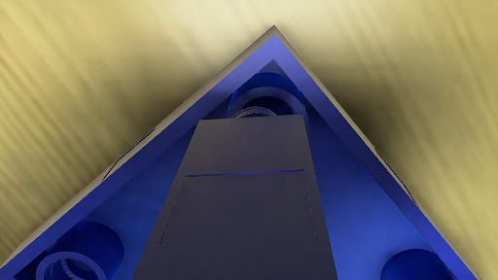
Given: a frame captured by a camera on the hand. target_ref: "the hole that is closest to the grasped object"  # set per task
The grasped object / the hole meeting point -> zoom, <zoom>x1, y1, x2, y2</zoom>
<zoom>150, 20, 400, 270</zoom>
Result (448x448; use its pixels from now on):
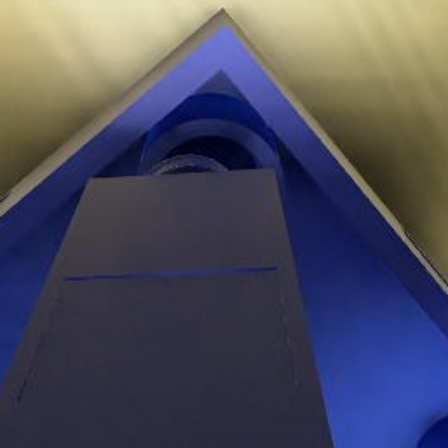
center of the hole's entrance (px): (209, 192)
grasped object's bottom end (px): (190, 203)
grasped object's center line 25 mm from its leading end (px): (186, 256)
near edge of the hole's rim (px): (211, 135)
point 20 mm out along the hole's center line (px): (210, 226)
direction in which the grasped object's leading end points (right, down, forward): [0.04, -0.37, 0.93]
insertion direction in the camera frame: [0.03, -0.35, 0.94]
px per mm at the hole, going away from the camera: 4.5
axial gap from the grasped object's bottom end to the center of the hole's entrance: 14 mm
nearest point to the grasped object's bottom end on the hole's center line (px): (209, 215)
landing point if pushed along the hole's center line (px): (191, 180)

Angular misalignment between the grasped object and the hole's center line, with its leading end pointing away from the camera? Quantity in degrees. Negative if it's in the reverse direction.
-1

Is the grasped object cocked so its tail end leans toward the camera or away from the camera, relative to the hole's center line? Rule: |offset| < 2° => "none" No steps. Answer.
none

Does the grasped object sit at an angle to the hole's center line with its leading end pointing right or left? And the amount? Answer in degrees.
0°

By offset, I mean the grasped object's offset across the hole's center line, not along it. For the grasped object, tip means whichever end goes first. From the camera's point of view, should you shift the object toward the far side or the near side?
The far side

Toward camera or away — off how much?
2 mm toward the camera.

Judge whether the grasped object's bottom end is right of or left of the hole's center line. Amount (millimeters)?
left, 4 mm

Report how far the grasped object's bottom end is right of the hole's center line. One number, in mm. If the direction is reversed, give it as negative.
-4
